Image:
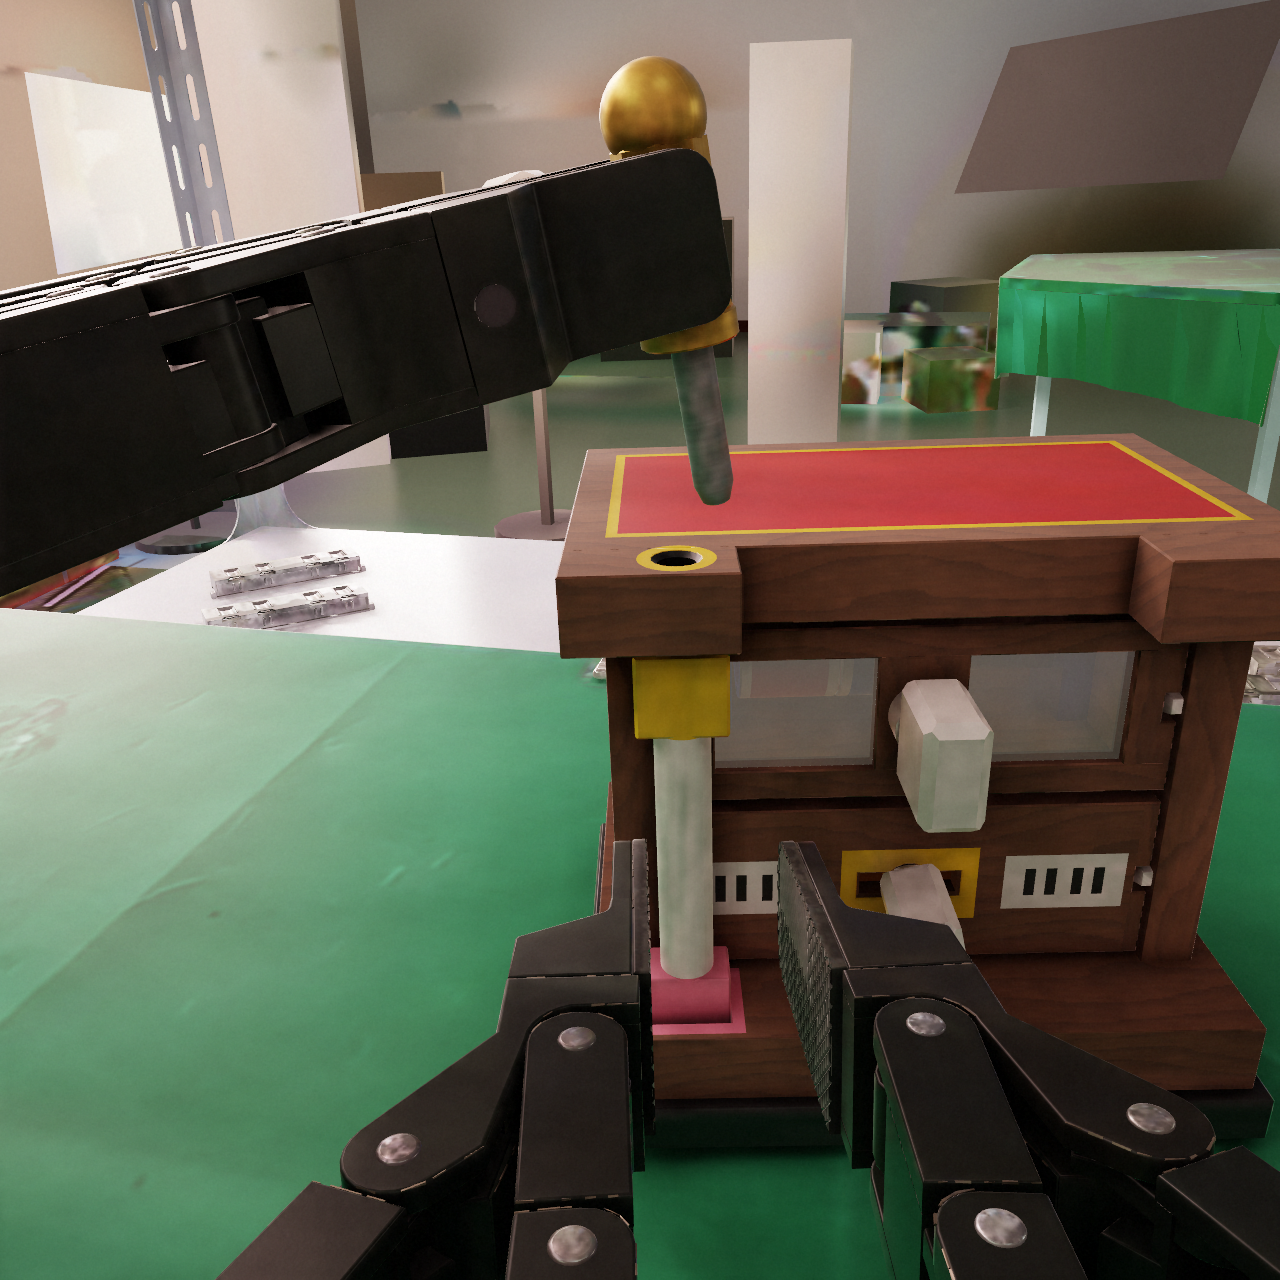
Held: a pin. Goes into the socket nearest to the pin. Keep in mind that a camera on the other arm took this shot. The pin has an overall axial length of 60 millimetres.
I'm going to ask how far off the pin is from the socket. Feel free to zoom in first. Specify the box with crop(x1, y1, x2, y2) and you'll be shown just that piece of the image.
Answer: crop(480, 250, 910, 680)
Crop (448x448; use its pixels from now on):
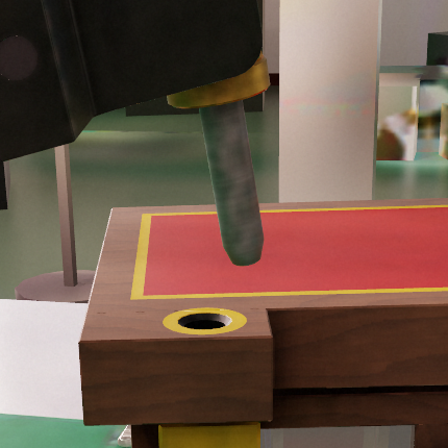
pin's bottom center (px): (246, 261)
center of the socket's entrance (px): (204, 320)
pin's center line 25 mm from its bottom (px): (217, 87)
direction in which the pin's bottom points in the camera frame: [0.18, 0.89, 0.43]
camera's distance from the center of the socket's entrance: 17.8 cm
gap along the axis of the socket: 12 mm
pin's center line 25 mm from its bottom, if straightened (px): (245, 82)
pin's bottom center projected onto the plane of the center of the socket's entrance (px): (247, 337)
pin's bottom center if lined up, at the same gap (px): (203, 247)

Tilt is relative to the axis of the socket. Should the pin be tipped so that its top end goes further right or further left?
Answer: right

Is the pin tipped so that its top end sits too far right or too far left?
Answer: left

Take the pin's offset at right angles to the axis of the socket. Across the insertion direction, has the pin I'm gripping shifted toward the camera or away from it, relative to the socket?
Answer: It has shifted toward the camera.

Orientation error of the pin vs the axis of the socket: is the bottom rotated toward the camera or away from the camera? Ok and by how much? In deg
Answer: away, 3°

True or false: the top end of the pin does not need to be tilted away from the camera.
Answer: False
